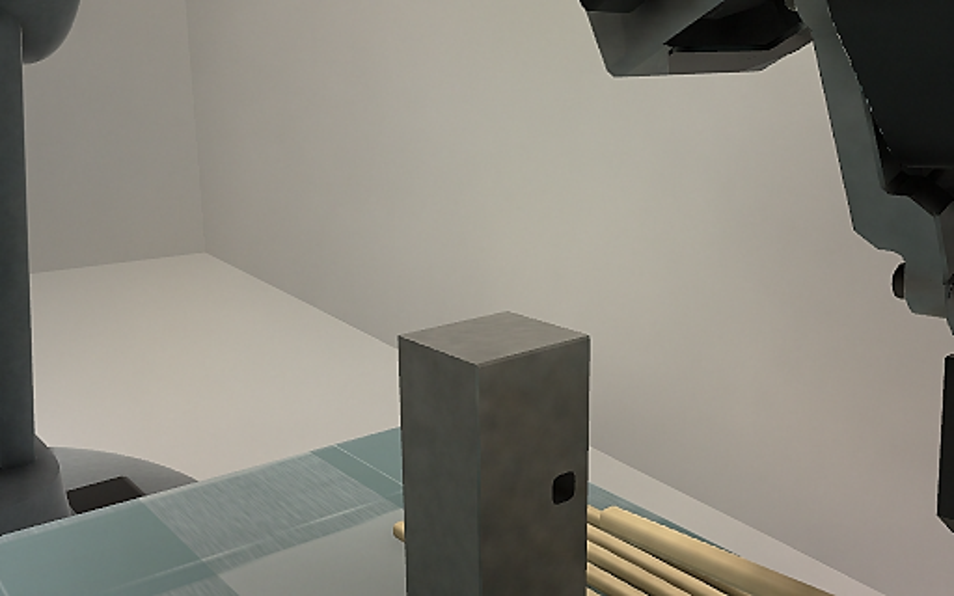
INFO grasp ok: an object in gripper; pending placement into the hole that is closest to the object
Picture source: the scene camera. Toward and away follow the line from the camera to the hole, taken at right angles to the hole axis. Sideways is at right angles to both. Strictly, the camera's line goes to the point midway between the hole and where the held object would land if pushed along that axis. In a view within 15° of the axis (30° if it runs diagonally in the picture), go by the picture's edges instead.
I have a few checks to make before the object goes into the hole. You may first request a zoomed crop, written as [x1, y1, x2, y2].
[450, 376, 670, 596]
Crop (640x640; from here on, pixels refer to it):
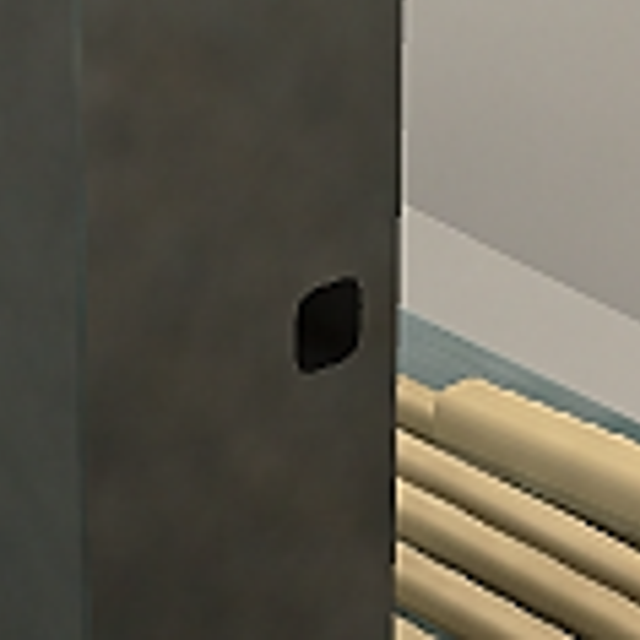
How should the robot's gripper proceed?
Swing the object's rear end 2.6° toward the bottom of the picture, pivoting on its leading end. Shift the object 2 mm toward the top of the picture and 2 mm further from the camera. Then slide it straight in.
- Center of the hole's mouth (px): (328, 325)
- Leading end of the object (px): (453, 412)
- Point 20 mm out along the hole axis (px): (497, 405)
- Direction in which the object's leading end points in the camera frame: [-0.63, -0.13, 0.77]
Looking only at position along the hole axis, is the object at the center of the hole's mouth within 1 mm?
No
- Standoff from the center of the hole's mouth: 18 mm
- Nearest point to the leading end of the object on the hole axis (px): (475, 395)
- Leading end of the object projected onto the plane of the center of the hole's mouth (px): (307, 341)
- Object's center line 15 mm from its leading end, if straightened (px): (593, 480)
